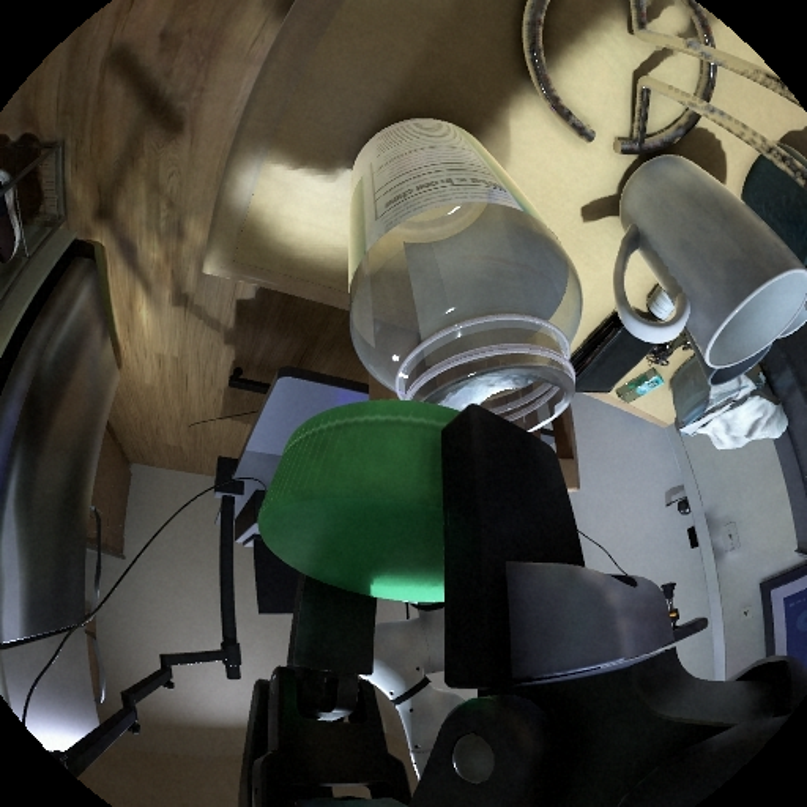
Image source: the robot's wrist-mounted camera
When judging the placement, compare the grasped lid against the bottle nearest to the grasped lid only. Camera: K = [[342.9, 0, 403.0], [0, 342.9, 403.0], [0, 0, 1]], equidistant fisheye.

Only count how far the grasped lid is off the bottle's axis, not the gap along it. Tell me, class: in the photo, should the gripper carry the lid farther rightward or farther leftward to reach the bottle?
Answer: It should carry it farther rightward.

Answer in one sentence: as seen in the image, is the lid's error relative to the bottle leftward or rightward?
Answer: Its error is leftward.

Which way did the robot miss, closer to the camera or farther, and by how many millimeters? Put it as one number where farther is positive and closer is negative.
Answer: -11.2 mm

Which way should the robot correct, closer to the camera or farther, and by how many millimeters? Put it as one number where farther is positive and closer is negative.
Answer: +11.2 mm

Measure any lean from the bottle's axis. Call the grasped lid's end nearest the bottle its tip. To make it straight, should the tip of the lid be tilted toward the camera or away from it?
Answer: The tip should be tilted 20° toward the camera.

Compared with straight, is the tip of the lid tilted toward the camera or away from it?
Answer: The tip is tilted 20° away from the camera.

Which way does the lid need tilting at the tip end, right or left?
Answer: Left

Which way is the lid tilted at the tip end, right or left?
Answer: Right

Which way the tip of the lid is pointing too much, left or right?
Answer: It points too much to the right.
